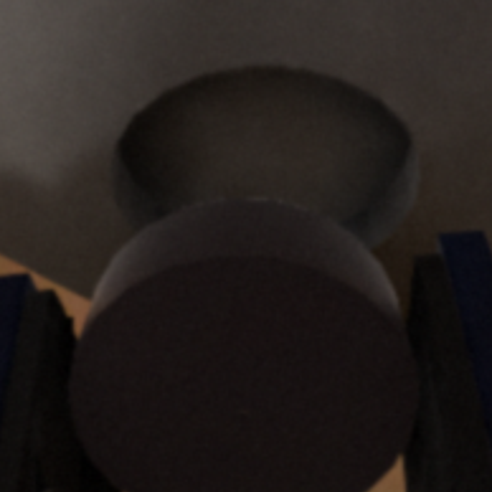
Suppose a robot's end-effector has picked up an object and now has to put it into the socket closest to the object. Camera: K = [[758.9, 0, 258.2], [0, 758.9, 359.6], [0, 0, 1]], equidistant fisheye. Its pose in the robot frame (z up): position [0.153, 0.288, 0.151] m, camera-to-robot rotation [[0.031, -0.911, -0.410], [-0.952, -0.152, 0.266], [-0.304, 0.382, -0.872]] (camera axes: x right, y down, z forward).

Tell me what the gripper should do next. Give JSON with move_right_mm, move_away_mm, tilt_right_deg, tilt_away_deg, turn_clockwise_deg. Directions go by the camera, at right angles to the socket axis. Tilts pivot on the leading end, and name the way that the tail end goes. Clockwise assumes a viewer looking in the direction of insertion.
{"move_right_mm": 1.9, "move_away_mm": 0.2, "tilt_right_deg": 0, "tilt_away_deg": 24, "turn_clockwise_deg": 0}
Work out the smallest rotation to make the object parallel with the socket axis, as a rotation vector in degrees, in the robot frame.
[1, -23, -7]
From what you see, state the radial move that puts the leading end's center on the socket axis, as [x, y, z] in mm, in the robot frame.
[-0.1, -1.8, -0.7]
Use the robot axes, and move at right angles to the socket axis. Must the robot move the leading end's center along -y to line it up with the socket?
Yes
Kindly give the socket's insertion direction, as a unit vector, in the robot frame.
[0.59, 0.27, -0.77]
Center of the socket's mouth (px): [265, 187]
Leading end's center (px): [245, 337]
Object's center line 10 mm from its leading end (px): [243, 409]
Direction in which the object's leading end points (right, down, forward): [0.00, -0.59, 0.81]
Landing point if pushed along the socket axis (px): [246, 186]
